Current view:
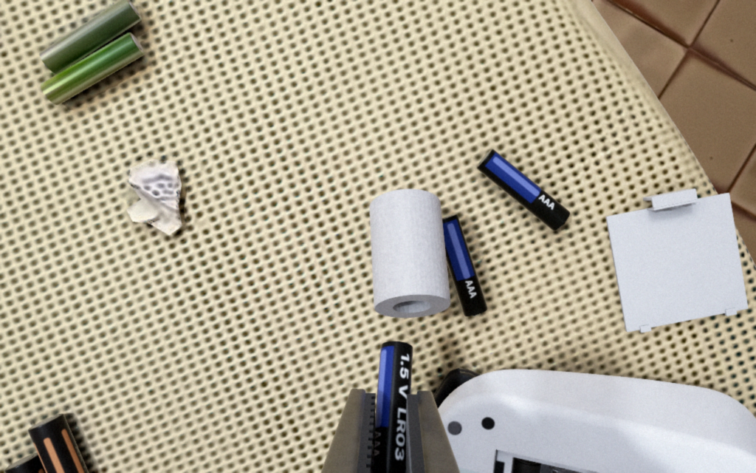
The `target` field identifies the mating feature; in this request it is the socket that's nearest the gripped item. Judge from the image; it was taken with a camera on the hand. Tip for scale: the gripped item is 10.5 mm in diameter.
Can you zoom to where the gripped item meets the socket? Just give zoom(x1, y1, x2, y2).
zoom(220, 213, 480, 473)
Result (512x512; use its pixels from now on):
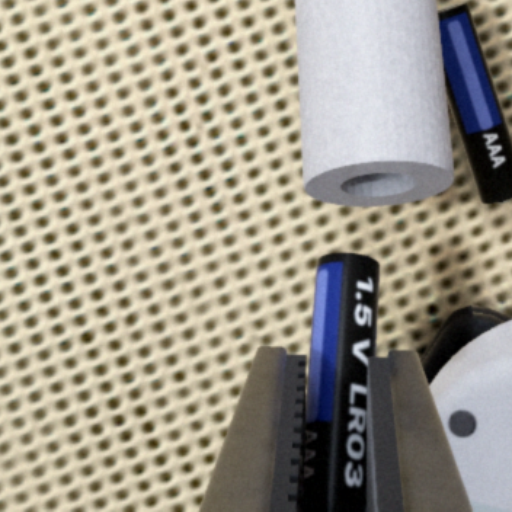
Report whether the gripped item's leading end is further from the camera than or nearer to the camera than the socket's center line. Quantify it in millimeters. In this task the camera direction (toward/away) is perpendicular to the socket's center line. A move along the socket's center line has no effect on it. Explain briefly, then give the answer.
Leading end at [348, 260], socket at [379, 185]
Gap along the axis ≈ 10.4 mm
Pushed straight in, it lands at [345, 200]
Its miss has a component of 13.0 px further from the camera
Scale that way ≈ 1.77 px/mm
Offset = 13.0 / 1.77 = 7.3 mm
So: 7.3 mm further
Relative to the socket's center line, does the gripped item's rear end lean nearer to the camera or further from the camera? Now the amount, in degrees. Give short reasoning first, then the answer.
If it were straight, the gripped item would be seen about 76° from end-on
It's seen about 71° from end-on
Its rear end leans 76 - 71 = 5° nearer to the camera, so its leading end points further from the camera
So: 5 deg nearer
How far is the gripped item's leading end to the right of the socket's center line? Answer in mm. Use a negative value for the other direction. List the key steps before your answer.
Leading end at [348, 260], socket at [379, 185]
Gap along the axis ≈ 10.4 mm
Pushed straight in, it lands at [345, 200]
Its miss has a component of 35.0 px to the left
Scale that way ≈ 5.99 px/mm
Offset = 35.0 / 5.99 = 5.8 mm
So: -5.8
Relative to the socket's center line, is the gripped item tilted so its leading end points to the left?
no
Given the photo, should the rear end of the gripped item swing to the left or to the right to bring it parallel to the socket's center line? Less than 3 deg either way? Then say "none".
right
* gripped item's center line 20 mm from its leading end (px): [340, 382]
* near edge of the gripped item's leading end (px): [348, 249]
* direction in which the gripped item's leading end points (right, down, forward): [0.08, -0.86, 0.50]
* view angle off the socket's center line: 73 deg
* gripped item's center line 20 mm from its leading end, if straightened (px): [356, 384]
